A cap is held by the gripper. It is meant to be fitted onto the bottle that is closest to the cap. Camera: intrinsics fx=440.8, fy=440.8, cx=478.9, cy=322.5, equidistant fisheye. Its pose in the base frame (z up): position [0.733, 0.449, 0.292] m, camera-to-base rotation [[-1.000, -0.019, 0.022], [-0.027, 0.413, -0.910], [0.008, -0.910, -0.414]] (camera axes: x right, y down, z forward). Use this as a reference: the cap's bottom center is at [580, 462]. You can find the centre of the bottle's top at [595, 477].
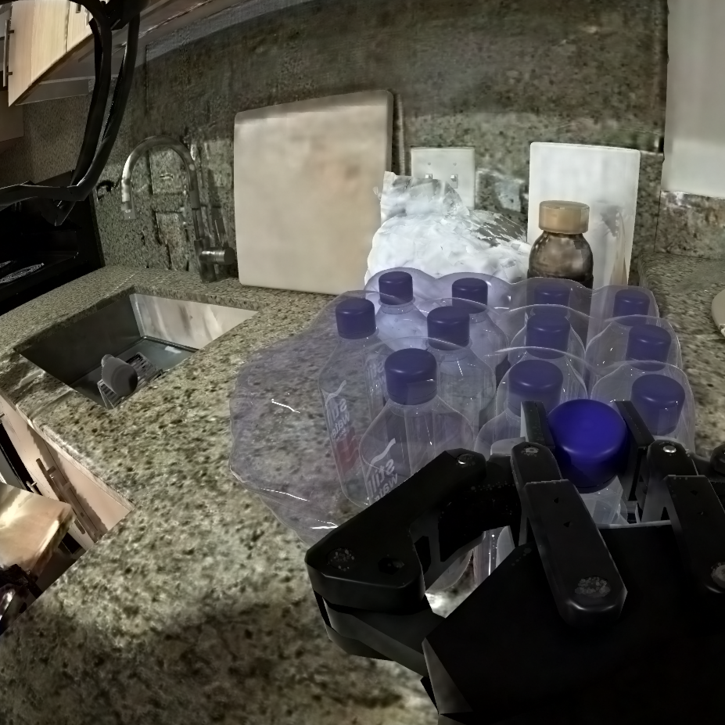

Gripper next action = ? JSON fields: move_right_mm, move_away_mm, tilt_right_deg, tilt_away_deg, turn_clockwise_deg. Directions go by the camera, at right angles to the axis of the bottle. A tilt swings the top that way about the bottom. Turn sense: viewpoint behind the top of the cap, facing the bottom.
{"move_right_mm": 6.7, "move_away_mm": -1.6, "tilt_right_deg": 0, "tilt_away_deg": 9, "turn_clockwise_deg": 0}
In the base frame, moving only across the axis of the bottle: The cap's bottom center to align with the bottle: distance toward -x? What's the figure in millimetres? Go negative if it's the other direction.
+5.8
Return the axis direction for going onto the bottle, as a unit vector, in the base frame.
[0.00, 0.00, -1.00]
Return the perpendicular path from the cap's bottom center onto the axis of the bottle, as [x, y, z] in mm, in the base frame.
[-5.8, 3.6, 0.0]
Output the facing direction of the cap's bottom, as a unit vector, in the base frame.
[-0.05, -0.15, -0.99]
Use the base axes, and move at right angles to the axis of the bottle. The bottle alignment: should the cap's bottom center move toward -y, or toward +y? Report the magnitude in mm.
3.6 mm +y
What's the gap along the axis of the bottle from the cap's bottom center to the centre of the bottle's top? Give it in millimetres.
4.6 mm
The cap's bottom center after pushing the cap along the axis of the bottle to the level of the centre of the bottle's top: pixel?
[578, 471]
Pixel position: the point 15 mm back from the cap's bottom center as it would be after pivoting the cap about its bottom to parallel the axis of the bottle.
[585, 430]
